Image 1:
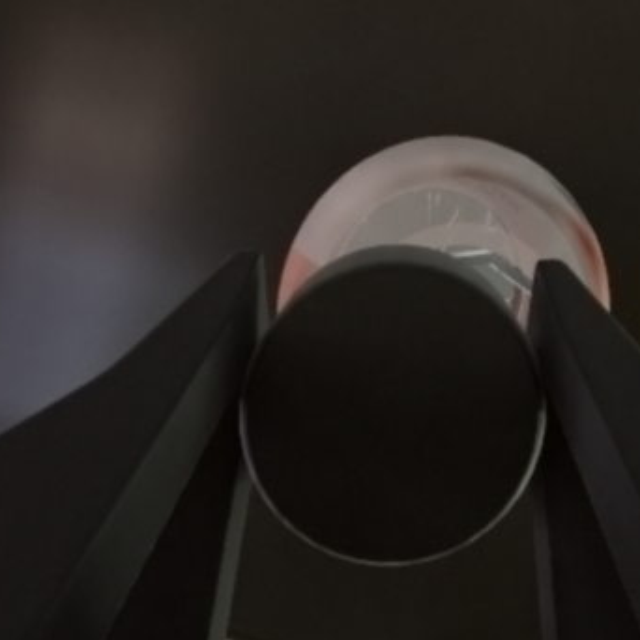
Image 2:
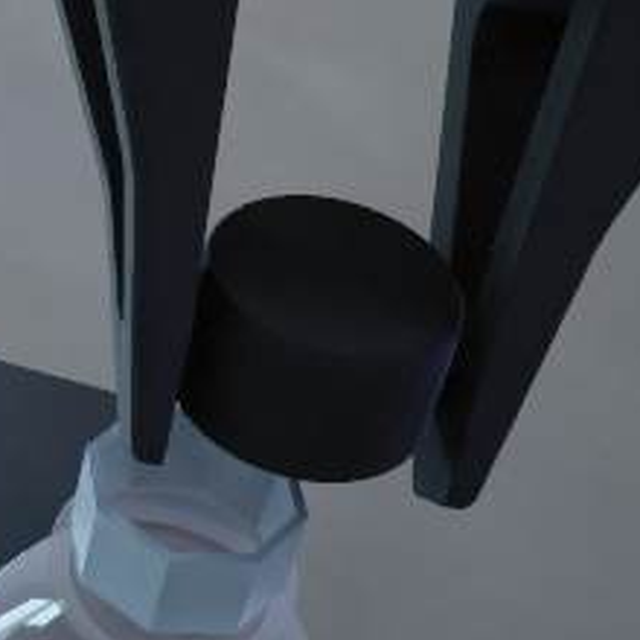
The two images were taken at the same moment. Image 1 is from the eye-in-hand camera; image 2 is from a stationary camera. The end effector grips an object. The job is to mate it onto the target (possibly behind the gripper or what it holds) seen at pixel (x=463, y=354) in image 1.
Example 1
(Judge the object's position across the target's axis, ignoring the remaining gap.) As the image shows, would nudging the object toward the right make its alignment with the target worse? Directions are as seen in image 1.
No
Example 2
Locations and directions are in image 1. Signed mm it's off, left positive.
8.6 mm
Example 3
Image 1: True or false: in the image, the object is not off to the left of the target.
False
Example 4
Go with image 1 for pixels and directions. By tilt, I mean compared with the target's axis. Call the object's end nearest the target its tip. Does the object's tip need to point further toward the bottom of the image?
Yes
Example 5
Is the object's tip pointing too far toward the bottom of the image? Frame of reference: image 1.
No
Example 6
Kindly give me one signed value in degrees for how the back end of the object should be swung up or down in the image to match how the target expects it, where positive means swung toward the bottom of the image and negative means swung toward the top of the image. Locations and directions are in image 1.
-4°
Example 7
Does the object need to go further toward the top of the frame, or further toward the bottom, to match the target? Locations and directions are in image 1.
Further toward the top
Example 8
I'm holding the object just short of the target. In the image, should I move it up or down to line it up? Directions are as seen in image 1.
up
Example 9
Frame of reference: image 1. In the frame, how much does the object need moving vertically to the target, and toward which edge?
1.4 mm, toward the top edge
